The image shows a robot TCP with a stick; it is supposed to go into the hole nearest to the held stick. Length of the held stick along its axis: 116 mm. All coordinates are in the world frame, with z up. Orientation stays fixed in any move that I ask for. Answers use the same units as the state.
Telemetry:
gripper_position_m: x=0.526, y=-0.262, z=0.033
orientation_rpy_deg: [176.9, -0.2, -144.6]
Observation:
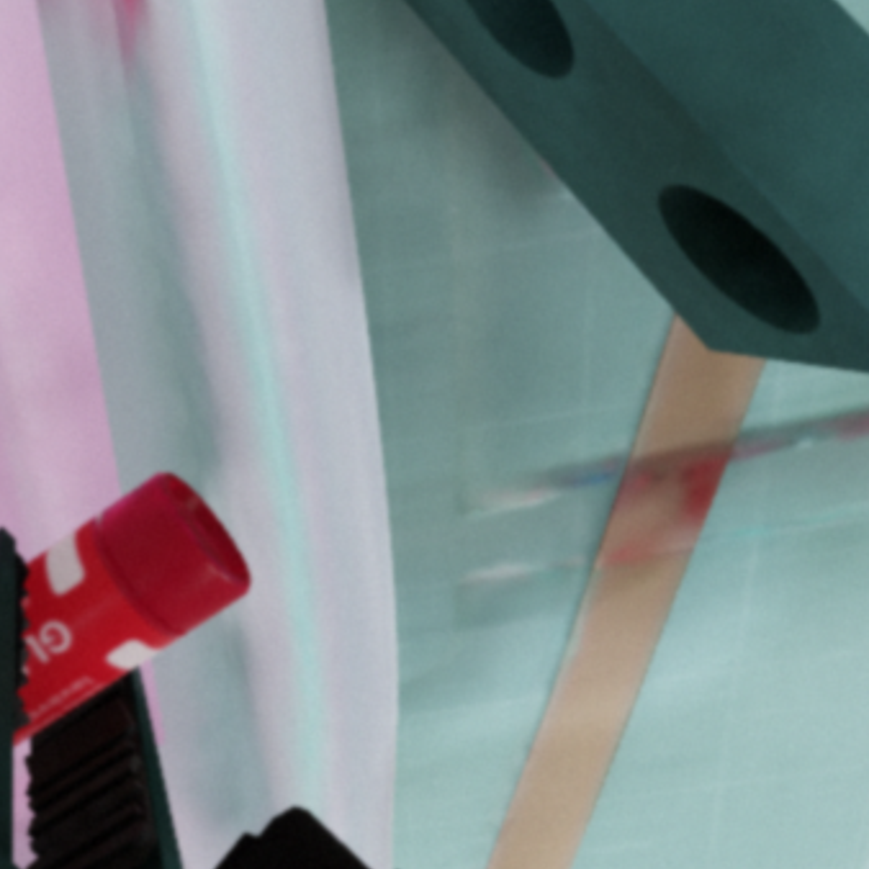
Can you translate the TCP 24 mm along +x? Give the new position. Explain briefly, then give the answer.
Now at x=0.526, y=-0.262, z=0.033
Move by x=0.024, y=0.000, z=0.000
x: 0.526 + 0.024 = 0.550
y: -0.262 + 0.000 = -0.262
z: 0.033 + 0.000 = 0.033
Final answer: x=0.550, y=-0.262, z=0.033
